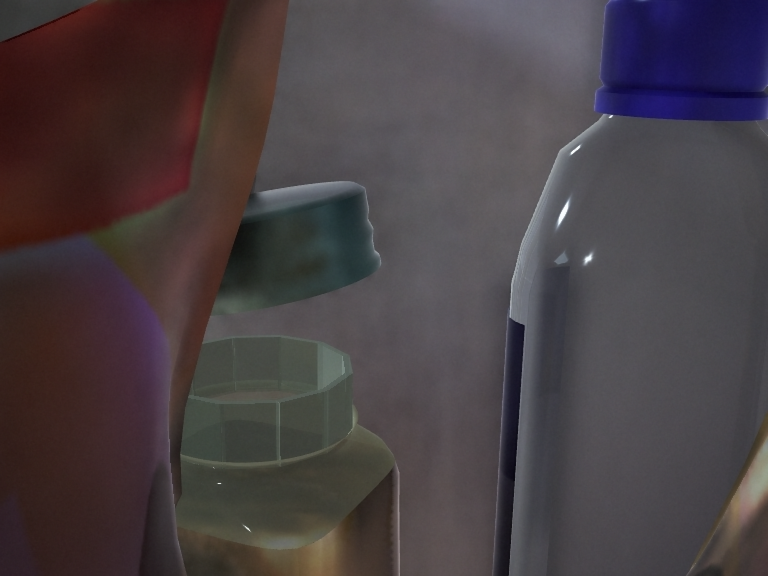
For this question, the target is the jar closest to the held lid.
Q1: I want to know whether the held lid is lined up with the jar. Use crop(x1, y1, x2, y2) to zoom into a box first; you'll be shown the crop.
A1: crop(30, 80, 430, 480)
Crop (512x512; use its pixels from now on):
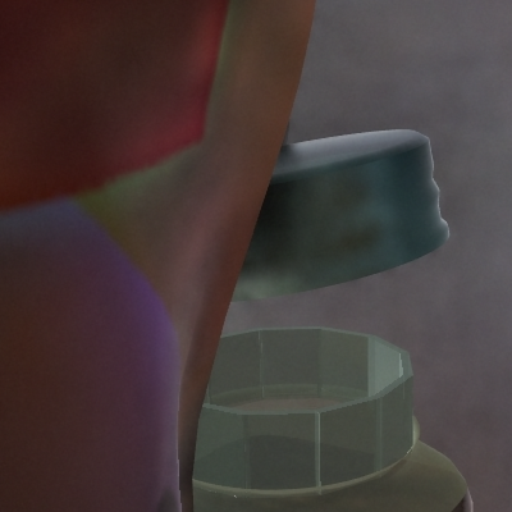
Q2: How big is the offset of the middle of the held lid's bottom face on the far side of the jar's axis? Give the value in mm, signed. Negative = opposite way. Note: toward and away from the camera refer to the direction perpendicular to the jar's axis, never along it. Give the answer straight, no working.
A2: 5.8
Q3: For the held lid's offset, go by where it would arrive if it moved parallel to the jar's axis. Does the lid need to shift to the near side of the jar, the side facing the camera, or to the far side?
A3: near
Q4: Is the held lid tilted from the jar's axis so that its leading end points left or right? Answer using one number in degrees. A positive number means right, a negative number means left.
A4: 11
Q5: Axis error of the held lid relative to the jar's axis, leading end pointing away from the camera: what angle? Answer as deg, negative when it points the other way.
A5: -4
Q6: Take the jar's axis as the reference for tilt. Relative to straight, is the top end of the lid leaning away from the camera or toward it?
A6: It leans 4 degrees away from the camera.
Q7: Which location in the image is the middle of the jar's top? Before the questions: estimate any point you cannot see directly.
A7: (286, 365)
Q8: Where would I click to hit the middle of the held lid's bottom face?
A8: (306, 260)
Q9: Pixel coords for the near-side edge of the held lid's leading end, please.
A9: (306, 293)
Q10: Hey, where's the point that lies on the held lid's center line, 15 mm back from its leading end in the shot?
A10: (286, 165)
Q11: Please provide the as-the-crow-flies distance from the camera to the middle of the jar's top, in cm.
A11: 17.4 cm
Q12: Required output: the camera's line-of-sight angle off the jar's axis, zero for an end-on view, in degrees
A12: 70°
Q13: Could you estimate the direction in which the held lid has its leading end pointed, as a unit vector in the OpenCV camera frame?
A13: [0.17, 0.96, 0.22]
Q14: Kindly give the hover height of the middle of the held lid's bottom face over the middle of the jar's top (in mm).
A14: 14.9 mm
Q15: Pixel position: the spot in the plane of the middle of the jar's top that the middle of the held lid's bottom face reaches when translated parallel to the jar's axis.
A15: (308, 352)
